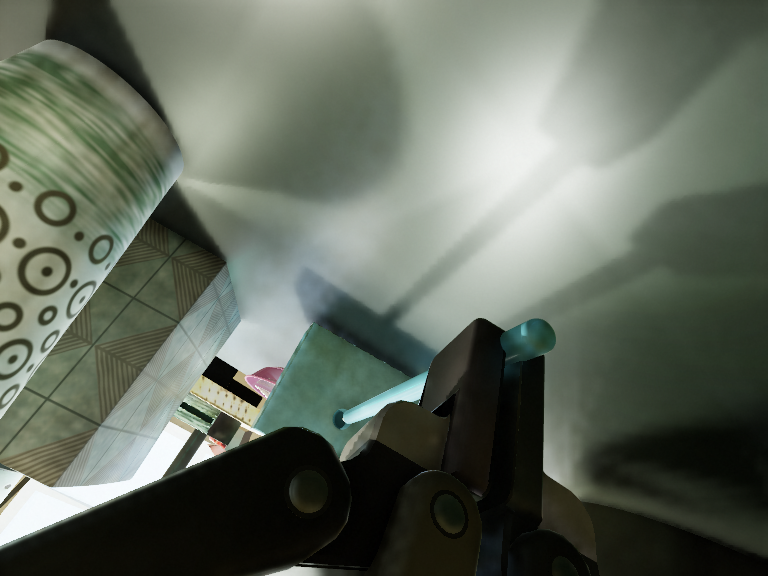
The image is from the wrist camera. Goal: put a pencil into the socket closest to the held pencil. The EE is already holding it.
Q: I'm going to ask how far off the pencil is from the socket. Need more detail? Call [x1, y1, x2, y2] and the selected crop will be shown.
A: [290, 380, 390, 480]
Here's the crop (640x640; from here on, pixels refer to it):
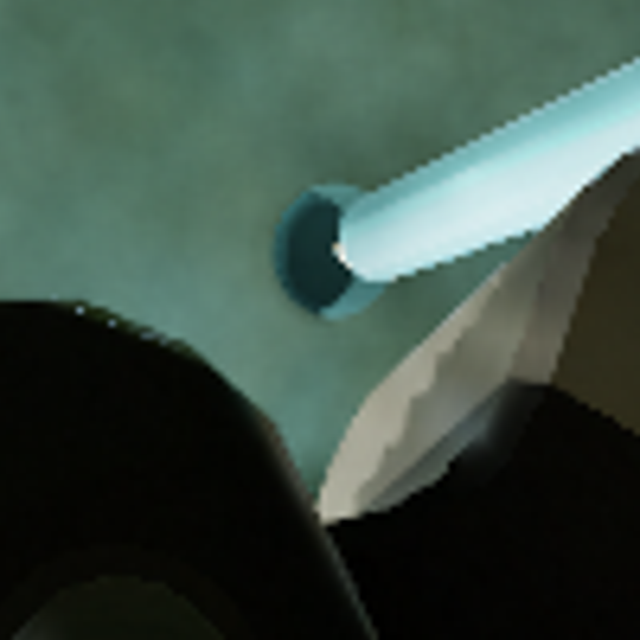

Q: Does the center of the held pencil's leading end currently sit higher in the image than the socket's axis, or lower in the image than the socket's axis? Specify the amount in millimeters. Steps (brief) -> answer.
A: Leading end at (343, 252), socket at (334, 249)
Gap along the axis ≈ 1.1 mm
Pushed straight in, it lands at (340, 252)
Its miss has a component of 2.9 px down in the image
Scale that way ≈ 12.1 px/mm
Offset = 2.9 / 12.1 = 0.2 mm
Final answer: Lower, 0.2 mm

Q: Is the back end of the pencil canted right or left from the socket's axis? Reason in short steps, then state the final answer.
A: Leading end at (343, 252)
50 mm back along its center line: (495, 187)
If it were straight, that would be at (525, 229)
The difference has a component of 30.2 px left
At about 13.64 px/mm, that's 30.2 / 13.64 = 2.2 mm
Its back end leans asin(2.2 / 50) = 3° that way, so its leading end points right
Final answer: Left

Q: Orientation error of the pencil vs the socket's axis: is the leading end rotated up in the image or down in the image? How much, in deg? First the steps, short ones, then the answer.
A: Leading end at (343, 252)
50 mm back along its center line: (495, 187)
If it were straight, that would be at (525, 229)
The difference has a component of 41.9 px up in the image
At about 14.93 px/mm, that's 41.9 / 14.93 = 2.8 mm
Its back end leans asin(2.8 / 50) = 3° that way, so its leading end points down in the image
Final answer: Down, 3°

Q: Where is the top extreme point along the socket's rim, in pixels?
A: (336, 183)

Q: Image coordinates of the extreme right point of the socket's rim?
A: (396, 250)

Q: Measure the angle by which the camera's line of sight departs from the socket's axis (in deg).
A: 15°

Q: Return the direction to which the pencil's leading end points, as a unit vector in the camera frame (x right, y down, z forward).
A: [-0.30, 0.37, 0.88]
